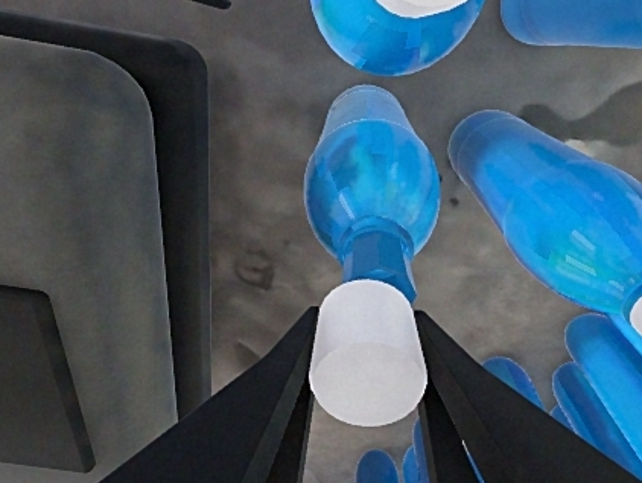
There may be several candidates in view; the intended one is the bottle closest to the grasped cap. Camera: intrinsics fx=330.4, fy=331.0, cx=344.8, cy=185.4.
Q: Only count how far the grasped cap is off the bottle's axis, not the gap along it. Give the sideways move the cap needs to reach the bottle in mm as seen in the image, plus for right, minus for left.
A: +4.9 mm
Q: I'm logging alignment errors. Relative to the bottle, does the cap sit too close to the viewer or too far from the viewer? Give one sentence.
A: It sits too far from the viewer.
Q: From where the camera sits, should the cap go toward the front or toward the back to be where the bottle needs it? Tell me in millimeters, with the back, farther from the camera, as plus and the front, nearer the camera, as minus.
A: -2.9 mm
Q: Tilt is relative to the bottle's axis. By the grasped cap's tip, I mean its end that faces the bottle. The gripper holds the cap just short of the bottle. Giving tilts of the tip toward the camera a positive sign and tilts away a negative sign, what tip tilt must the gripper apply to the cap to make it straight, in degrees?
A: +6°
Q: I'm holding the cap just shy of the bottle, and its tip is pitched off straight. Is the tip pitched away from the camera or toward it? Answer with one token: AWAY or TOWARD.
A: AWAY
